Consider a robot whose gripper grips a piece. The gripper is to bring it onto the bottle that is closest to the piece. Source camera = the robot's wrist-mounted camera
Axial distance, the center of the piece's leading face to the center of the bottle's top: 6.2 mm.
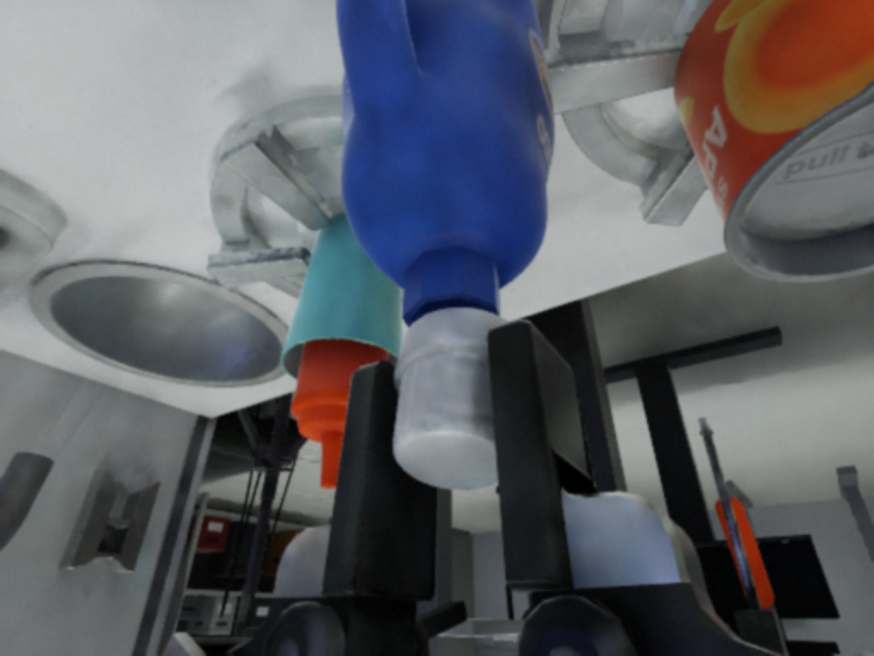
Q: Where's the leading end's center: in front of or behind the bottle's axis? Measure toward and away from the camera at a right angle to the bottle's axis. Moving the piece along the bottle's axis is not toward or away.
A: Behind

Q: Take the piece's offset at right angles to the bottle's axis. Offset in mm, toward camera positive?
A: -2 mm

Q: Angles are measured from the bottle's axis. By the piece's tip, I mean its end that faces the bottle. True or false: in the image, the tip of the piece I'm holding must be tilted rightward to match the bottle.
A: False

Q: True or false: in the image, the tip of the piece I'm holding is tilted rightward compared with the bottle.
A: True

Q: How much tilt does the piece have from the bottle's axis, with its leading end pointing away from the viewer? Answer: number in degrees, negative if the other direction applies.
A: 16
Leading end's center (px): x=465, y=354
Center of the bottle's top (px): x=452, y=322
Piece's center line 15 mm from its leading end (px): x=456, y=417
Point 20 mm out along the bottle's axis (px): x=453, y=419
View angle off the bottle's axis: 58°
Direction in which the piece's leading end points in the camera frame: [0.14, -0.68, 0.72]
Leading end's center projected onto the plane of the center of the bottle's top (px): x=464, y=326
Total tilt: 17°
